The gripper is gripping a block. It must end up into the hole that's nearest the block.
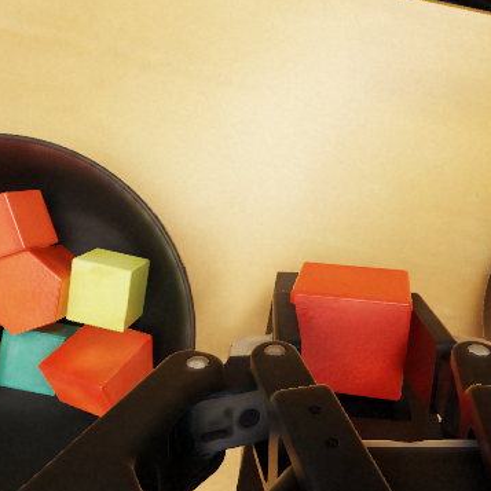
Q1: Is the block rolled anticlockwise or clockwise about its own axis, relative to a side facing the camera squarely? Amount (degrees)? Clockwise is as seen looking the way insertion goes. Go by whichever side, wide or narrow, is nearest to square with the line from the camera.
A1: 1.7 degrees clockwise
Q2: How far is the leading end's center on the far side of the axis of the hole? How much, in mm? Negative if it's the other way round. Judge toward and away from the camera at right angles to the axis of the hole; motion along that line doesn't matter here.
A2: +0.8
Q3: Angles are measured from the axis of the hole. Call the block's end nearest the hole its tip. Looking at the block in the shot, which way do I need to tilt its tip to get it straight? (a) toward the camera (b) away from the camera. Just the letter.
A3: b
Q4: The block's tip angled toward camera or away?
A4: toward
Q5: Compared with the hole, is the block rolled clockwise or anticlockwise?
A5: clockwise
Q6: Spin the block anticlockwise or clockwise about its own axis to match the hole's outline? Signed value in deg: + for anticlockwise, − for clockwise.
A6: +6.5
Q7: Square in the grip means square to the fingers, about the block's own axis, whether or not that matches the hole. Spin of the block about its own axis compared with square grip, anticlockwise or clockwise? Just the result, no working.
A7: clockwise
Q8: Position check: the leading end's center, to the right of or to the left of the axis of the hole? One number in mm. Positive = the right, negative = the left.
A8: -0.2
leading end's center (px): (345, 372)
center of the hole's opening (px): (345, 384)
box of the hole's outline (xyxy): [282, 354, 412, 421]
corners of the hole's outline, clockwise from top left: (288, 354), (399, 361), (412, 421), (282, 412)
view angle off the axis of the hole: 49.6 degrees
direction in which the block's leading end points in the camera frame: [-0.01, 0.92, 0.38]
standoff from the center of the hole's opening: 4.9 mm
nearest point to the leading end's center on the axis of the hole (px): (346, 373)
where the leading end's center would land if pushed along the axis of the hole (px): (344, 383)
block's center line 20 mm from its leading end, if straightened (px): (350, 324)
